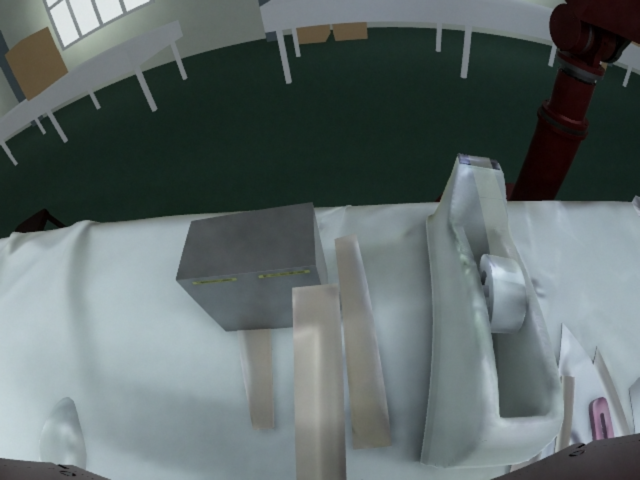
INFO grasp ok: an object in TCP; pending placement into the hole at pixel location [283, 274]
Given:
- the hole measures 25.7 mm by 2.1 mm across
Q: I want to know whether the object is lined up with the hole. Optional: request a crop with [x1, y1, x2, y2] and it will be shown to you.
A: [200, 190, 490, 480]
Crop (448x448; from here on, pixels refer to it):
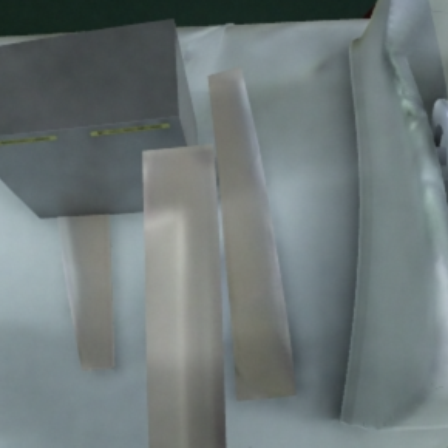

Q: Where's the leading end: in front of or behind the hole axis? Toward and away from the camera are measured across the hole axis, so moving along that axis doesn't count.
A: In front

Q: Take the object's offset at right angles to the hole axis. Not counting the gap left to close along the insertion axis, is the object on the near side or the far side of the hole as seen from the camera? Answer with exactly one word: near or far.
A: near

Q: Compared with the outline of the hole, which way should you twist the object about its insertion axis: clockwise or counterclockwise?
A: Twist it counterclockwise.

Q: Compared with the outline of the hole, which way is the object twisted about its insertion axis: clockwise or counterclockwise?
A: It's twisted clockwise.

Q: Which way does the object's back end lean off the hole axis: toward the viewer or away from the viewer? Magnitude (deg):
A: Away, 6°

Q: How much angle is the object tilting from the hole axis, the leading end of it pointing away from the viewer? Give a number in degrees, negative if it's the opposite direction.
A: -6

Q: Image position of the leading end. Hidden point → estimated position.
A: (177, 146)

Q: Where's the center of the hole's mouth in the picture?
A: (129, 129)

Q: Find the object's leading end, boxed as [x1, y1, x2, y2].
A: [142, 143, 213, 149]

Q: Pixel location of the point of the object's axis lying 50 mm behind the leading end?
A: (185, 291)

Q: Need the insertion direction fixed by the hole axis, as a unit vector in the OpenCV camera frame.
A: [-0.05, -0.77, 0.63]

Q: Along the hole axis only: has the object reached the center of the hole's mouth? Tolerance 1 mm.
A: No

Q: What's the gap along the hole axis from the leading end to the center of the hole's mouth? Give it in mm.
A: 16 mm

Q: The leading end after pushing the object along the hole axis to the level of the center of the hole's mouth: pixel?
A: (175, 109)
